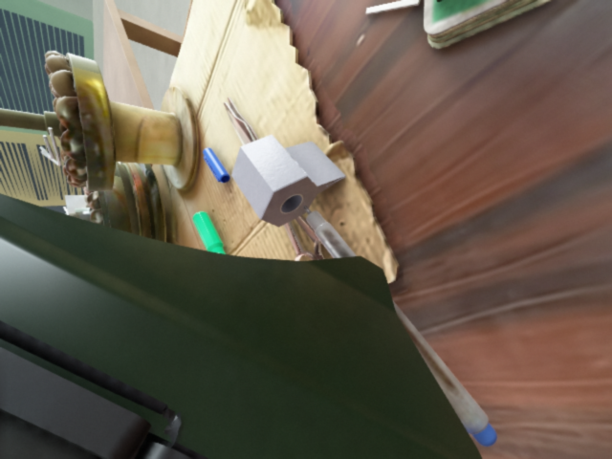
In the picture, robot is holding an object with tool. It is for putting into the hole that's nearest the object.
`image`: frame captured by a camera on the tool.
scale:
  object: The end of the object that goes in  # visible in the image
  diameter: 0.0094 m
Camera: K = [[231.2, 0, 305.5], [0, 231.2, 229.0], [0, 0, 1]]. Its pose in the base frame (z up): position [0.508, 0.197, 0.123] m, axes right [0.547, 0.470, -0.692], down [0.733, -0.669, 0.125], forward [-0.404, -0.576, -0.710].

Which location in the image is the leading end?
[304, 206]
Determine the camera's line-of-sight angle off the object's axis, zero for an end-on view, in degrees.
61 degrees
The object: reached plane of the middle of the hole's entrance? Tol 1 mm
no
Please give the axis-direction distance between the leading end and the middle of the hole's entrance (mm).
5 mm
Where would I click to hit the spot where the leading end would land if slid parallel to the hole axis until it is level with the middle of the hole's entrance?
[299, 200]
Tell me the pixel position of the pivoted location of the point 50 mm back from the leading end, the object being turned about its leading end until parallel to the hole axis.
[363, 281]
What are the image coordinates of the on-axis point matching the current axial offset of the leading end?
[296, 210]
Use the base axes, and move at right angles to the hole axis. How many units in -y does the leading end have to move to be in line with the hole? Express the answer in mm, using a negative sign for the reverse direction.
3
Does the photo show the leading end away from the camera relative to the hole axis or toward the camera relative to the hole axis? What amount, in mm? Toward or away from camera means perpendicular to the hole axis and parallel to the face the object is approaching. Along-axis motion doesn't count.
away, 2 mm
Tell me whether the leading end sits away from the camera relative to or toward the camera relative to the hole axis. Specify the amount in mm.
away, 2 mm
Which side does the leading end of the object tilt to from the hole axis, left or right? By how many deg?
0 degrees
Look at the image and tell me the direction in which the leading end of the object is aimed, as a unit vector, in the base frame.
[-1.00, -0.01, 0.00]
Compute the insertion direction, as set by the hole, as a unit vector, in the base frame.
[-1.00, 0.00, 0.00]
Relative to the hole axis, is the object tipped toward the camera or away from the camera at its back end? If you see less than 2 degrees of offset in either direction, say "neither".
neither
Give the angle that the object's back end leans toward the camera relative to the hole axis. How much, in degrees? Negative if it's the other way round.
0
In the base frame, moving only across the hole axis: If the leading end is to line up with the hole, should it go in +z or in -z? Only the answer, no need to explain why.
+z
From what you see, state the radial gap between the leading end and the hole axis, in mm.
5 mm
